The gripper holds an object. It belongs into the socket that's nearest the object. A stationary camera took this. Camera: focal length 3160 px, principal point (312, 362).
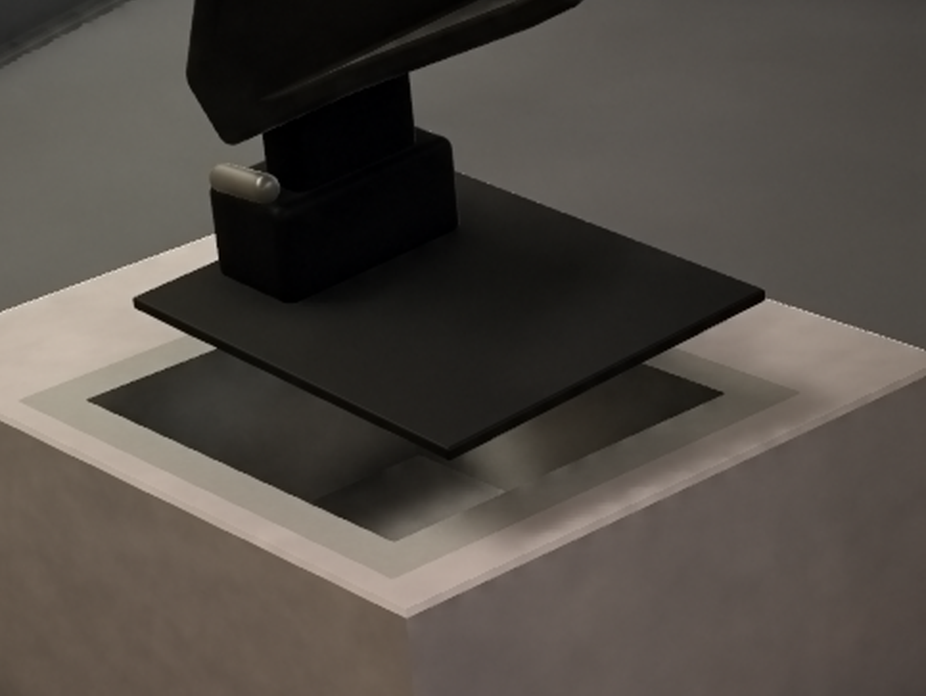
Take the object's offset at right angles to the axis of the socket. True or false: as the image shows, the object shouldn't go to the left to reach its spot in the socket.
False

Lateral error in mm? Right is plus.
8 mm

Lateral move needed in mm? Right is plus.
-8 mm

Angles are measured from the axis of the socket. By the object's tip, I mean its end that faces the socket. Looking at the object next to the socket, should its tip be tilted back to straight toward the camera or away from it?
Its tip should be tilted back toward the camera.

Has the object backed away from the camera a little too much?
No
